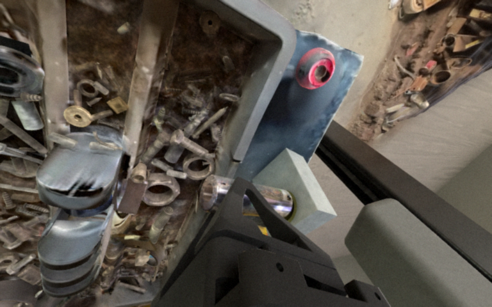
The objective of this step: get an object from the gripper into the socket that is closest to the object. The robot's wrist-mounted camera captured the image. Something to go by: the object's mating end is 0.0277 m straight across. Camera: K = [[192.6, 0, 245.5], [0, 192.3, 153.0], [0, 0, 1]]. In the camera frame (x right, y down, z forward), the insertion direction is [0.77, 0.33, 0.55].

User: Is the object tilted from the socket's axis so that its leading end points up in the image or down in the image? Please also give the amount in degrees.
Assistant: Up, 5.6°
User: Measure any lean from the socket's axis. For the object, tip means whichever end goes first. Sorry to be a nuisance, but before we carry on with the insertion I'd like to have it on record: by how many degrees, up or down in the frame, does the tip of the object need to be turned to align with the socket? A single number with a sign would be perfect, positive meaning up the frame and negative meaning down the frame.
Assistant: -5.6°
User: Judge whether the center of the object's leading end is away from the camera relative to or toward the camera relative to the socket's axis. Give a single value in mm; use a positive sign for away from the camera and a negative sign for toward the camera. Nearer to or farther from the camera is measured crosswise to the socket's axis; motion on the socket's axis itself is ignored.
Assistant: -7.7
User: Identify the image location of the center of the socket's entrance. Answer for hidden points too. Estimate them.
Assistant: (282, 207)
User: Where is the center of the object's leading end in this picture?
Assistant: (282, 203)
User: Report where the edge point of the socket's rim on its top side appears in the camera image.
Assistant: (285, 193)
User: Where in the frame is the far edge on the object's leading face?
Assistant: (272, 201)
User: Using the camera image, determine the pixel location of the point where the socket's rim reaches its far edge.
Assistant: (272, 204)
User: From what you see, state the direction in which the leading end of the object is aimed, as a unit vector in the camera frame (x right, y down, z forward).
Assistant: [0.78, 0.24, 0.58]
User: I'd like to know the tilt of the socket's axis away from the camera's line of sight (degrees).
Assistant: 41.9°
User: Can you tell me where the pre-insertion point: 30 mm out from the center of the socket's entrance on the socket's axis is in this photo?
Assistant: (261, 201)
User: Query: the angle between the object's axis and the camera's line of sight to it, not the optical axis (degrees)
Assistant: 41.5°
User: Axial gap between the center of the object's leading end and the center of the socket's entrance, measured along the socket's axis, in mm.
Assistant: 9.9 mm
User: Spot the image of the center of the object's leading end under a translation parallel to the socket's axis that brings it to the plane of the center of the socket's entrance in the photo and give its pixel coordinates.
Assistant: (288, 205)
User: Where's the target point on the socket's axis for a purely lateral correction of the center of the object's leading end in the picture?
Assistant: (275, 205)
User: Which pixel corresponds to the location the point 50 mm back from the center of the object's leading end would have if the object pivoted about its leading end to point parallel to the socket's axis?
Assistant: (242, 192)
